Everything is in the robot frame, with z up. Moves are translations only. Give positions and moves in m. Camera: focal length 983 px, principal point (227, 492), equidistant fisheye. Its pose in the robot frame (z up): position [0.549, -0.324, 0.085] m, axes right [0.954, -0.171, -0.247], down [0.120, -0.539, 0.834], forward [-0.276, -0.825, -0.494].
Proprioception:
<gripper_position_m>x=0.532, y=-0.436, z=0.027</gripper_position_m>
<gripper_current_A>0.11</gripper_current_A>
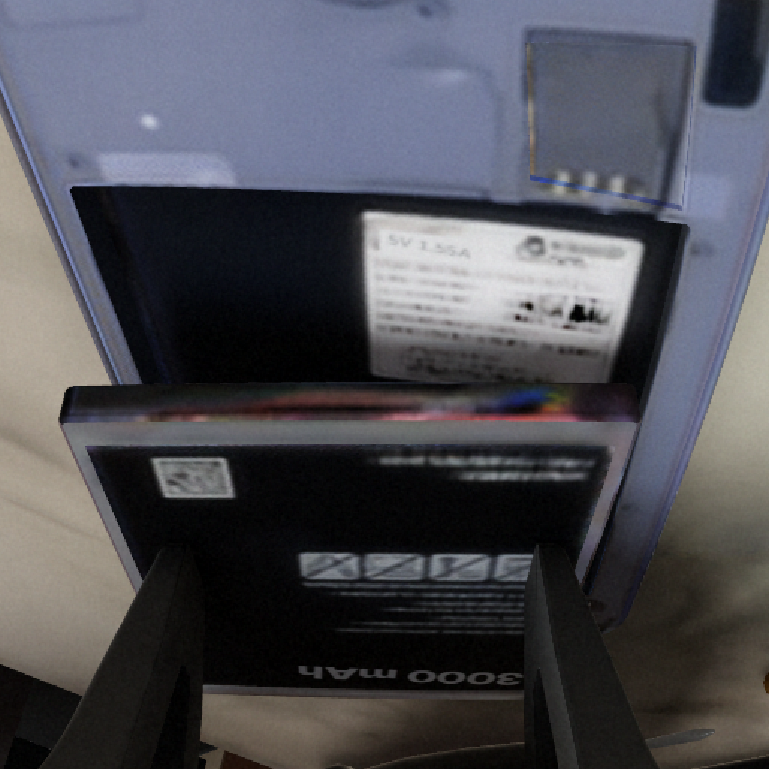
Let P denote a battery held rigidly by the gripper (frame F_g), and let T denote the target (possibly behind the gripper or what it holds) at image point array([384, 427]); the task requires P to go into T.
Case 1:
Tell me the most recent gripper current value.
0.11 A

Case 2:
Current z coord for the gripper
0.027

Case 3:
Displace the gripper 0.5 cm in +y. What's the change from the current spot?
x=0.000, y=0.005, z=0.000
